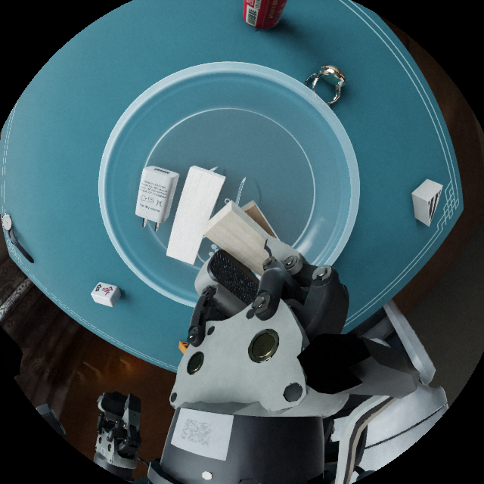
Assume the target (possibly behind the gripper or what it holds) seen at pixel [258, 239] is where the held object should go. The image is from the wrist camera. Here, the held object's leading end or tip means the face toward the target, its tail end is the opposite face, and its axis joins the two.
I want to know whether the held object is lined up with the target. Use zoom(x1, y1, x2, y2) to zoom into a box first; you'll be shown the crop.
zoom(180, 170, 330, 320)
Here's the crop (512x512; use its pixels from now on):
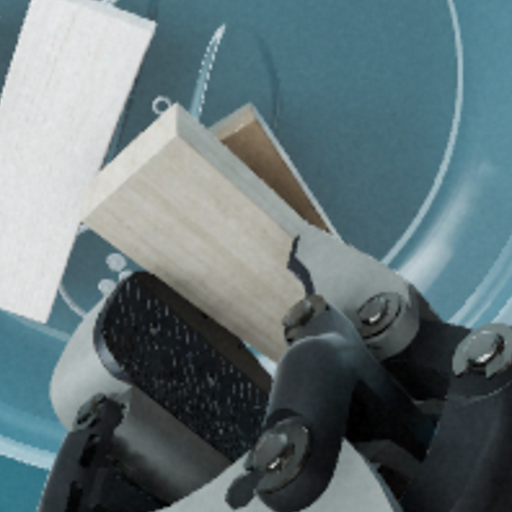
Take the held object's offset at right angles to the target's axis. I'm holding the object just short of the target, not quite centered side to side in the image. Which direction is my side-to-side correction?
Rightward.
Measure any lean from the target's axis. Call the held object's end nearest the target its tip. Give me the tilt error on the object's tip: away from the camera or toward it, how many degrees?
Toward the camera, 9°
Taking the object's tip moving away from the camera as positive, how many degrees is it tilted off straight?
-9°
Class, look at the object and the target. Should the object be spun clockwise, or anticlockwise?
clockwise
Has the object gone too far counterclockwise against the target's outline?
Yes
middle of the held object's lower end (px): (261,255)
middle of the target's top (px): (268,236)
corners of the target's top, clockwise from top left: (156,178), (255,115), (367,287), (278,335)
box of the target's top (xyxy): [156, 115, 367, 335]
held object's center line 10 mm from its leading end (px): (265,281)
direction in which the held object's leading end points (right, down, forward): [-0.04, -0.62, 0.78]
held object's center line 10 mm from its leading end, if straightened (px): (264,276)
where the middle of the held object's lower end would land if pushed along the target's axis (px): (258,238)
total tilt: 9°
